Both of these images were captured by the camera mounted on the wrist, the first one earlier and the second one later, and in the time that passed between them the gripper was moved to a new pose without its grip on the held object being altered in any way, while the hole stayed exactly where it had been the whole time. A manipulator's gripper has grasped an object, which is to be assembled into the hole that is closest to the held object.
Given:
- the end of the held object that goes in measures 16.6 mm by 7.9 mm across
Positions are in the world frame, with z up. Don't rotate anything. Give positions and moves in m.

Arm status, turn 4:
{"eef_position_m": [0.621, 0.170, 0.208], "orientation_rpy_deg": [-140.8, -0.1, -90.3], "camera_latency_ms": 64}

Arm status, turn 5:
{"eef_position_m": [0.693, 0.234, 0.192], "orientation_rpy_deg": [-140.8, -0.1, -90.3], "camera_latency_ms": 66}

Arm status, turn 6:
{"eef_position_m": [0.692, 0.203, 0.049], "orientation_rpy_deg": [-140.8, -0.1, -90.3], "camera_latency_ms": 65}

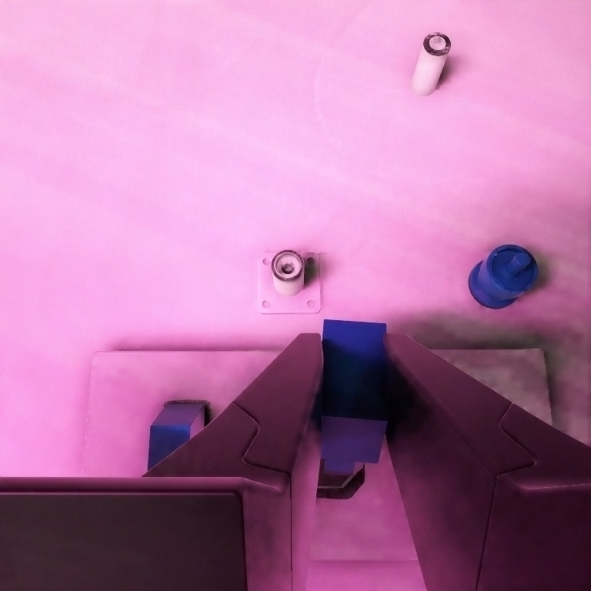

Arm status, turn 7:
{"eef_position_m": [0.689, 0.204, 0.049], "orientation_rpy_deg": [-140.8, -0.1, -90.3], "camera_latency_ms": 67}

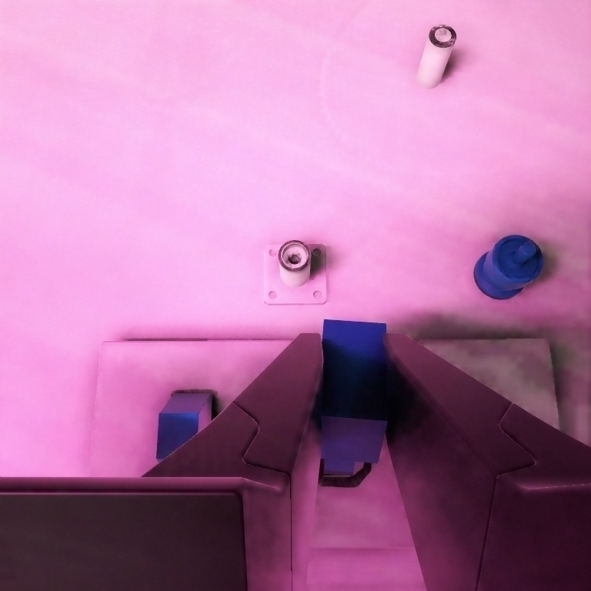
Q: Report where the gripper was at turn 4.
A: [0.621, 0.170, 0.208]

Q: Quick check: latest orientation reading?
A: [-140.8, -0.1, -90.3]

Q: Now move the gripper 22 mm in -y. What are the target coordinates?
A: [0.689, 0.182, 0.049]
